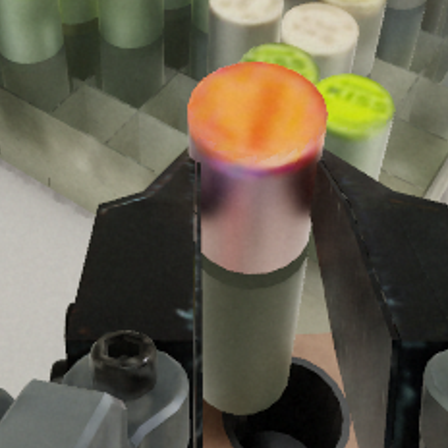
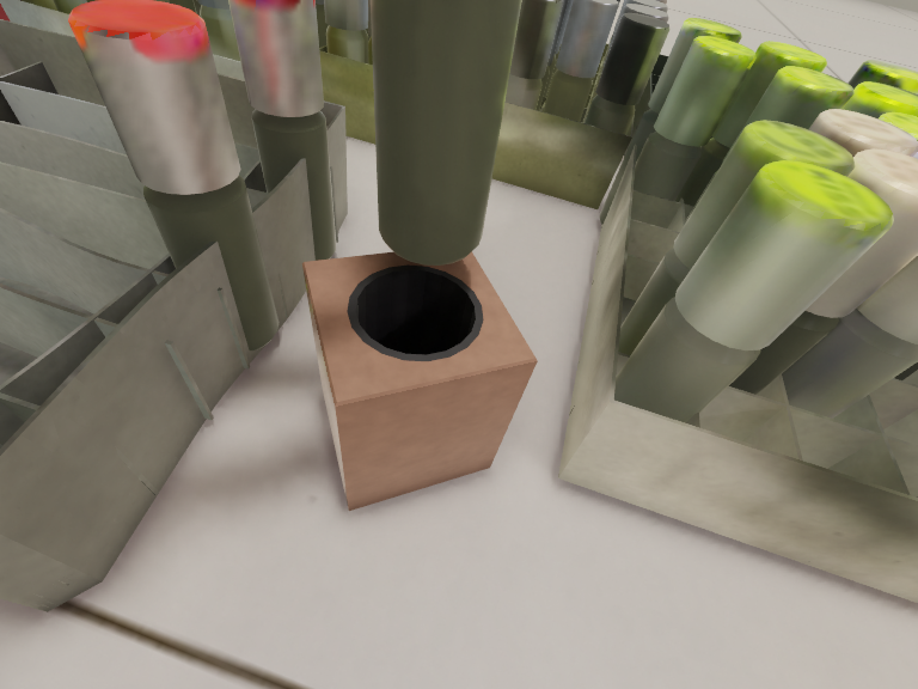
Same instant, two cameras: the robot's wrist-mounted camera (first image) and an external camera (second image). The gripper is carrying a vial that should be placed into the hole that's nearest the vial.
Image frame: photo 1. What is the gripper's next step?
Swing the vial's upper end 2° away from the camera, pivoting on its lower end. Move the vial 11 mm right and 2 mm towards the camera. Then push it straight in.
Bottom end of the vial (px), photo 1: x=239, y=370
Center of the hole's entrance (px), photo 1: x=285, y=413
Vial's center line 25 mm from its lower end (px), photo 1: x=244, y=305
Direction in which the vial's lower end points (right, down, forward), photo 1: [0.01, 0.72, 0.69]
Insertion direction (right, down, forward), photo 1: [-0.01, 0.74, 0.67]
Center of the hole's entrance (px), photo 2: x=416, y=308
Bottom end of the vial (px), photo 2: x=430, y=237
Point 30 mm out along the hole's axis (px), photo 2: x=431, y=161
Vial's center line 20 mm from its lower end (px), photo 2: x=437, y=133
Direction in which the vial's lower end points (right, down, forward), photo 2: [-0.10, 0.66, 0.74]
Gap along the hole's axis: 9 mm
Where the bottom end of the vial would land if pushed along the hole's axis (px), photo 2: x=426, y=273
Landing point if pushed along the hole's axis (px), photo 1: x=236, y=393
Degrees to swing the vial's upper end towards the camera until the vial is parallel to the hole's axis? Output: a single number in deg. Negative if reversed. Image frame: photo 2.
1
